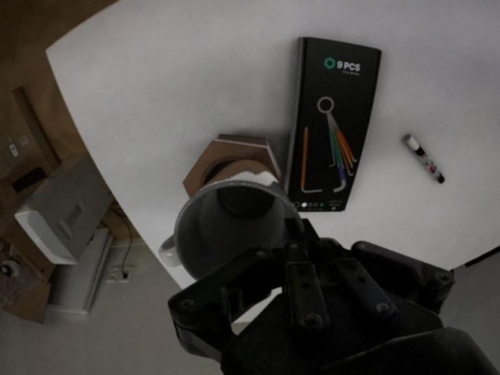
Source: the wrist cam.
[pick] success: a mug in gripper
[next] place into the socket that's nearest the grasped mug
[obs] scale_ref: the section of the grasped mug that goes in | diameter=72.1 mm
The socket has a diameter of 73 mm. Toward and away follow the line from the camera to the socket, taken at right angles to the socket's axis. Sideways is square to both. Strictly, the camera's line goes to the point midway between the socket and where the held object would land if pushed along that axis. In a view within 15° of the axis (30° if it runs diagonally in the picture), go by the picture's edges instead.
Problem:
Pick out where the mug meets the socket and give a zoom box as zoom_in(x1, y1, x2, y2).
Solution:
zoom_in(170, 130, 310, 270)
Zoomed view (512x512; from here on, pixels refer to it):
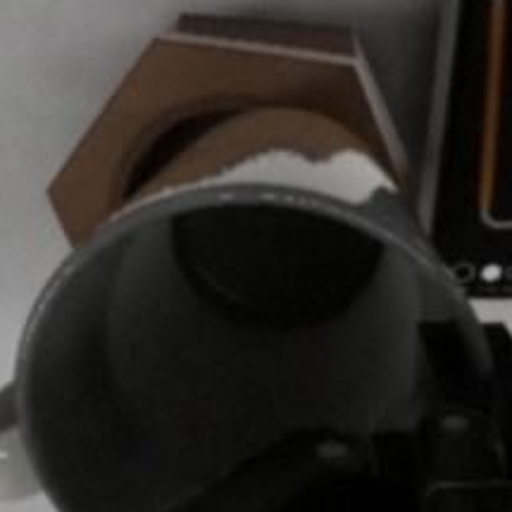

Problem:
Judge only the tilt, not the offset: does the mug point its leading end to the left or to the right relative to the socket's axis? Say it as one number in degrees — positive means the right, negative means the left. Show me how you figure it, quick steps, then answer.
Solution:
Leading end at [279, 220]
50 mm back along its center line: [272, 275]
If it were straight, that would be at [259, 272]
The difference has a component of 12.8 px to the right
At about 3.98 px/mm, that's 12.8 / 3.98 = 3.2 mm
Its back end leans asin(3.2 / 50) = 4° that way, so its leading end points to the left
Answer: -4

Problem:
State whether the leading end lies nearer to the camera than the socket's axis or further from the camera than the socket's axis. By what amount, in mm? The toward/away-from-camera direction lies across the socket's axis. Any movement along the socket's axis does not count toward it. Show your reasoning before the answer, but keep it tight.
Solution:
Leading end at [279, 220], socket at [231, 221]
Gap along the axis ≈ 14.5 mm
Pushed straight in, it lands at [284, 209]
Its miss has a component of 34.7 px nearer to the camera
Scale that way ≈ 2.97 px/mm
Offset = 34.7 / 2.97 = 11.7 mm
Answer: 11.7 mm nearer

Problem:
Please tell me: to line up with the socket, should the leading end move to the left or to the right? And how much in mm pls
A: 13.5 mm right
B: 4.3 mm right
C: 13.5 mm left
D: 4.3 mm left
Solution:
C

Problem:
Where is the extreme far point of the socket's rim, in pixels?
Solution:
[186, 314]

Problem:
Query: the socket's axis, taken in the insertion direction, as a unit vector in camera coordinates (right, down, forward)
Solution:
[0.09, -0.25, 0.96]

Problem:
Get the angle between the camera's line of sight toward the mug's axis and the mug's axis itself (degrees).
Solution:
16

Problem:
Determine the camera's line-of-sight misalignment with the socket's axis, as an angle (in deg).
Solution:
18
